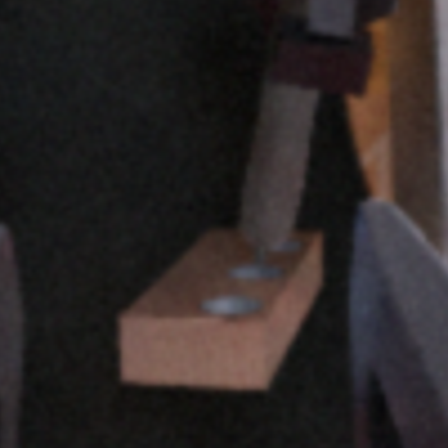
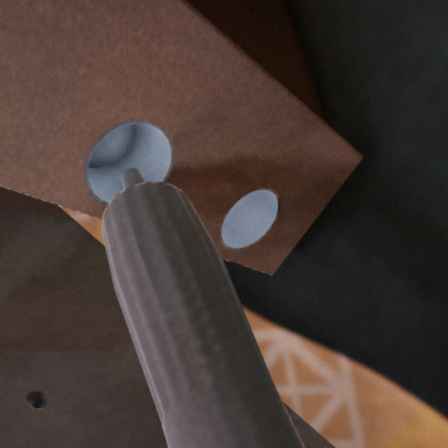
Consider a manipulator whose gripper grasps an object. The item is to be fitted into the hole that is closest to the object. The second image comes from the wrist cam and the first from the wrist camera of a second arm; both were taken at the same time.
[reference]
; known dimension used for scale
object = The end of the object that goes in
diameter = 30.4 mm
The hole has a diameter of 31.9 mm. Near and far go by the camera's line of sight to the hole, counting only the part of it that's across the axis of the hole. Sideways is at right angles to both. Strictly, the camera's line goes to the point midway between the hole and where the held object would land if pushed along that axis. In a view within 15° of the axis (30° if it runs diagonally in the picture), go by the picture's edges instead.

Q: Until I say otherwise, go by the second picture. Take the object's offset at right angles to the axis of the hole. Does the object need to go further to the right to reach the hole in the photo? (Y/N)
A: Y
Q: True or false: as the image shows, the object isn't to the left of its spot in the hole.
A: False
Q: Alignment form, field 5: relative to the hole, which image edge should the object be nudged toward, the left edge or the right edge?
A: Right edge
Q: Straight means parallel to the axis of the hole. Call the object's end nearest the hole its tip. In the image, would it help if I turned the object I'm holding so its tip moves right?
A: No
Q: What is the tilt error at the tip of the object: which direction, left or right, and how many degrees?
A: Right, 14°
